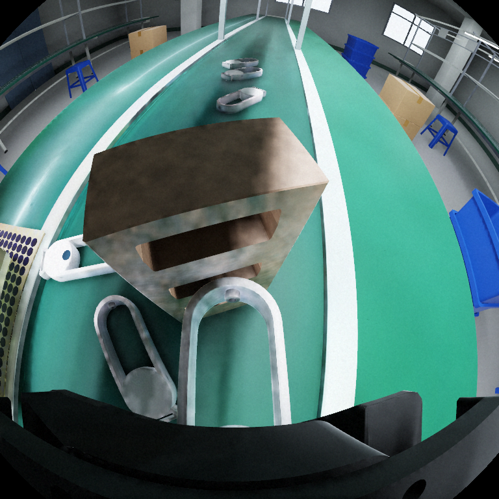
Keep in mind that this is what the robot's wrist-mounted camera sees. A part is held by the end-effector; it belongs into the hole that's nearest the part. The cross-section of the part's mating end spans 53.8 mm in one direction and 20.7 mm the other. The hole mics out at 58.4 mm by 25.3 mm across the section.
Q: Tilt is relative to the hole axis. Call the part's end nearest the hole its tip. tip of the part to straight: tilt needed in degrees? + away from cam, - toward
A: -14°
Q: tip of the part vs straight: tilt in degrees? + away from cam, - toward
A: +14°
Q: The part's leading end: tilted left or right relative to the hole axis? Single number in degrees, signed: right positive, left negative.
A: +17
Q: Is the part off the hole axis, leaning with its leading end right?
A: yes
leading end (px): (232, 283)
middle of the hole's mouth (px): (216, 282)
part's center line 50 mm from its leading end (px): (232, 365)
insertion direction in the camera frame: [-0.34, -0.86, 0.39]
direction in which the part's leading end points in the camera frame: [-0.04, -0.79, 0.62]
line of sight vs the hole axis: 72°
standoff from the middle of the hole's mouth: 3.7 mm
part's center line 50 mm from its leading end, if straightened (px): (260, 361)
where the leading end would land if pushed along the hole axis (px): (230, 277)
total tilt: 22°
